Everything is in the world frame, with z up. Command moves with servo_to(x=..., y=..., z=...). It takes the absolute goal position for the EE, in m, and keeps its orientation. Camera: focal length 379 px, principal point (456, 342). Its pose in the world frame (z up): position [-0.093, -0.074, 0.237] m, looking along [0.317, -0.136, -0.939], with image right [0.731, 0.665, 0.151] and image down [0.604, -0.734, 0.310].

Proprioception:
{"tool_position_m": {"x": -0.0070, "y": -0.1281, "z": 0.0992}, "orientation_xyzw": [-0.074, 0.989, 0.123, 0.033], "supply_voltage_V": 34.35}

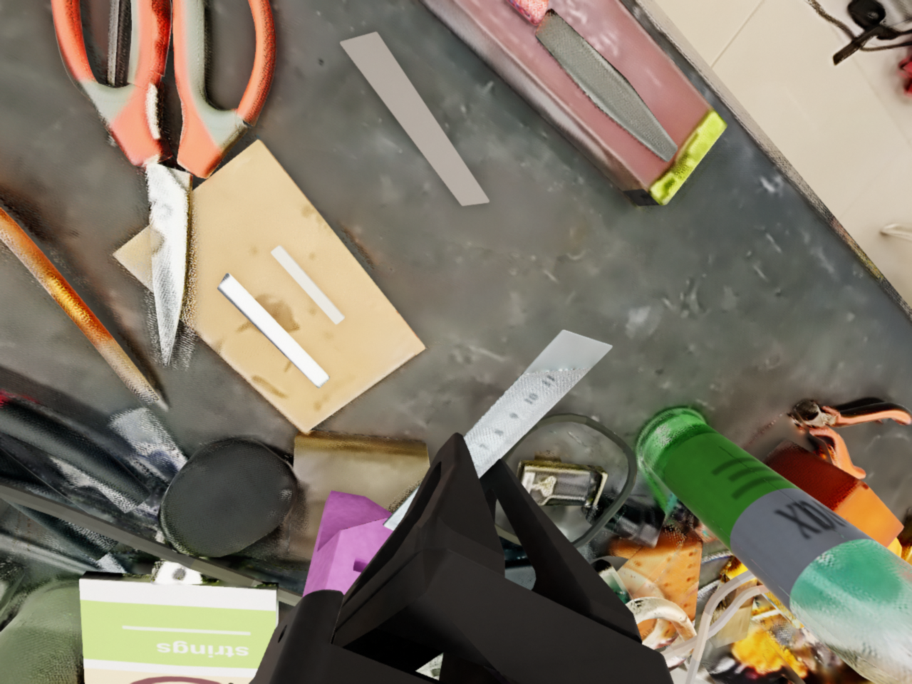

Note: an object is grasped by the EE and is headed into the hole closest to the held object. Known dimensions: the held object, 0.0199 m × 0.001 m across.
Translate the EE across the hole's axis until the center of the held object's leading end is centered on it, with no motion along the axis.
servo_to(x=-0.0052, y=-0.1316, z=0.1081)
